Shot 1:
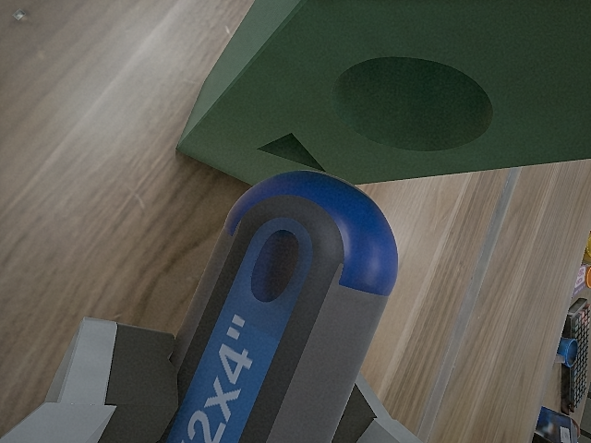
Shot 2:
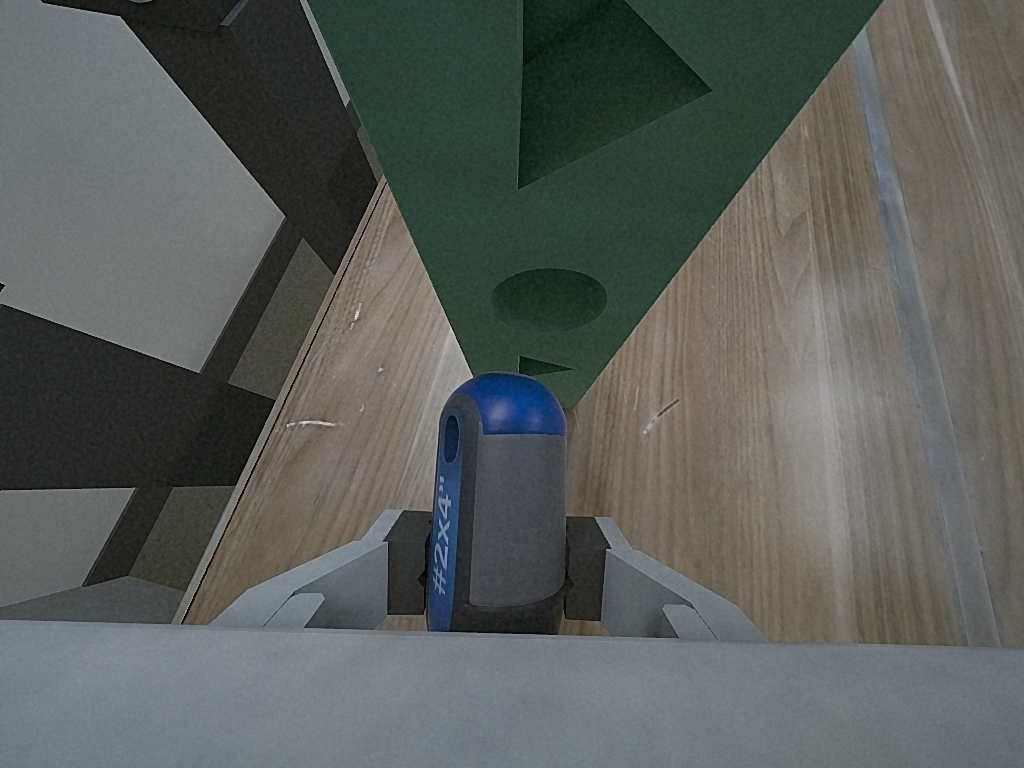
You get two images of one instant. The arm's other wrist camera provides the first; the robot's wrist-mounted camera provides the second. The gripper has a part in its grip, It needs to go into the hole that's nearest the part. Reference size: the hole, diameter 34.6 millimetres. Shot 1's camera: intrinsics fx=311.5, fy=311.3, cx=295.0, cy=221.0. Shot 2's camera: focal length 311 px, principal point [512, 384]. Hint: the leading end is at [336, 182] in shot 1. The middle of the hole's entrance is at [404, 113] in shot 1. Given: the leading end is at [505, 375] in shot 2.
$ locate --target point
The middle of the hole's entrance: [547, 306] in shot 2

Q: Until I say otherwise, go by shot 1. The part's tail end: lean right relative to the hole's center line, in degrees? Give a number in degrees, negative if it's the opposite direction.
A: -4
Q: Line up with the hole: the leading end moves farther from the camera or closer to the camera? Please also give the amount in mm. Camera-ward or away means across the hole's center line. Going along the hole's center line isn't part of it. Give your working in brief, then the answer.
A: Shot 1: leading end at [336, 182], hole at [404, 113]
Shot 2: leading end at [505, 375], hole at [547, 306]
Let g be the gap along the axis, d the offset away from shot 1's camera, and s the offset to the right in shot 1
s ≈ -8.9 mm
In shot 1 it looks 14.9 mm out along the axis: 0.85 g + 0.52 d + 0.04 s = 14.9
In shot 2 it looks -11.4 mm across the axis (right is positive): 0.53 d + 0.84 s = -11.4
Solving: g = 22.5 mm, d = -7.4 mm
=> farther, 7.4 mm
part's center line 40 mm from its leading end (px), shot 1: [257, 374]
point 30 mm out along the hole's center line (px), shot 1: [365, 238]
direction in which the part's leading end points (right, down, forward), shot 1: [0.39, -0.92, 0.04]
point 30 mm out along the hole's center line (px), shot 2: [546, 403]
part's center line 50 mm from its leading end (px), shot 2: [497, 571]
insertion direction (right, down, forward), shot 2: [0.04, -0.95, 0.30]
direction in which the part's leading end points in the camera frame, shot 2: [0.04, -0.98, 0.18]
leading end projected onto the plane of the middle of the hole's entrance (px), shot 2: [508, 304]
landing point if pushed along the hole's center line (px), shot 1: [369, 84]
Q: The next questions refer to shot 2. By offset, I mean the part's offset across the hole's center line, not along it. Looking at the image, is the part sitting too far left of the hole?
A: Yes
